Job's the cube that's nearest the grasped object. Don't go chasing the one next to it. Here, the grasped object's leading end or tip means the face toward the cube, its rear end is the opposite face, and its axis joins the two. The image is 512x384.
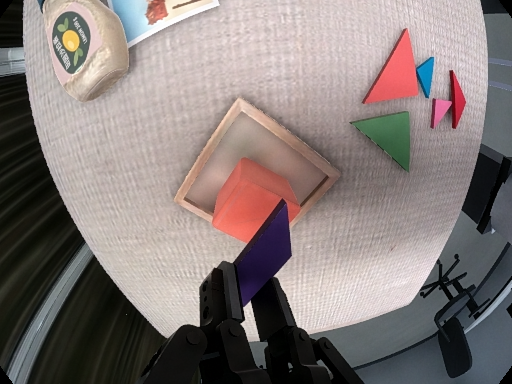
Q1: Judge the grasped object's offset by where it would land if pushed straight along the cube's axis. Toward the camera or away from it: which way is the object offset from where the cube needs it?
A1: Toward

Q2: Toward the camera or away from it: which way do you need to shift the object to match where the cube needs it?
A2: Away

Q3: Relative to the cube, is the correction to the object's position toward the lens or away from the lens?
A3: Away from the lens

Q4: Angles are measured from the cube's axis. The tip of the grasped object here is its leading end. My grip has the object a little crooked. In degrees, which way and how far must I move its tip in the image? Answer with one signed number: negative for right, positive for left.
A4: -11.6°

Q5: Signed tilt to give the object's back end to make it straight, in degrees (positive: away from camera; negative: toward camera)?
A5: +3.4°

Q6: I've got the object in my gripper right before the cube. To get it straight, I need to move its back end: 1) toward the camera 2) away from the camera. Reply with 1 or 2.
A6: 2

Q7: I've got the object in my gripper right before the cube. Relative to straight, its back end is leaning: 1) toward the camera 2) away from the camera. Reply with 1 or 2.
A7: 1
